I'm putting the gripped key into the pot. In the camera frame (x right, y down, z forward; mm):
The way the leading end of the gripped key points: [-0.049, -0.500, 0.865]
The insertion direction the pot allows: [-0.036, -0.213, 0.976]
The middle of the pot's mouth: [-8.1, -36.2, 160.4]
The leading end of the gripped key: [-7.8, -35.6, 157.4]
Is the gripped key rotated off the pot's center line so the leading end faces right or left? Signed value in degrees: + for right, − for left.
-1
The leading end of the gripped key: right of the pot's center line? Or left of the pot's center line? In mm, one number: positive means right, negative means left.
+0.1
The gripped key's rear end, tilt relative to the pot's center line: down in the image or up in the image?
down
